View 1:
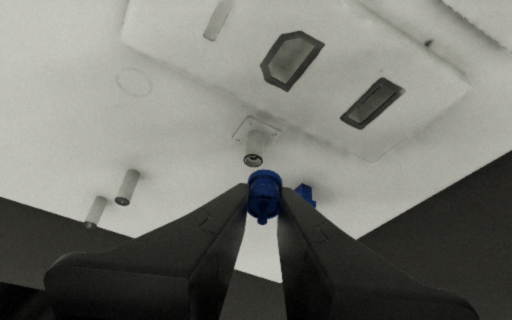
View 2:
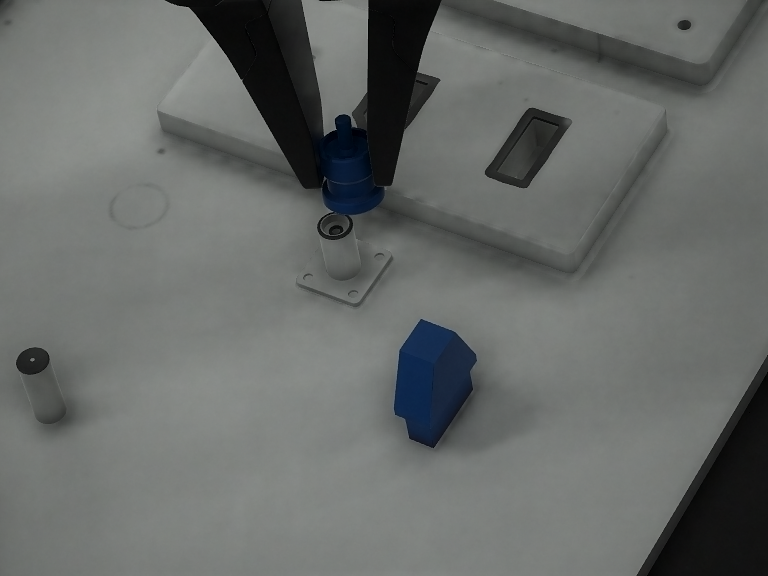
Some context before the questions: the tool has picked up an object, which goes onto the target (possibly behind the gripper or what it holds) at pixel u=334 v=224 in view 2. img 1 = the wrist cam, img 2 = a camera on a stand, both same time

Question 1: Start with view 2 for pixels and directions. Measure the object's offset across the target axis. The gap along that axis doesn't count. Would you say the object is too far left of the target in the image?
No

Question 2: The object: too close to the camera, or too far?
Too close

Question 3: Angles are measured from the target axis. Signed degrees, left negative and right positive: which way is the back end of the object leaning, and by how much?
+2°

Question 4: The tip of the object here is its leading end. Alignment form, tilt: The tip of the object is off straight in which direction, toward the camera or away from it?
The tip is off straight by 11° toward the camera.

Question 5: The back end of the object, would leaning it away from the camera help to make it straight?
No

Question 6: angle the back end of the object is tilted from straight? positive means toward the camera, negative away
-11°
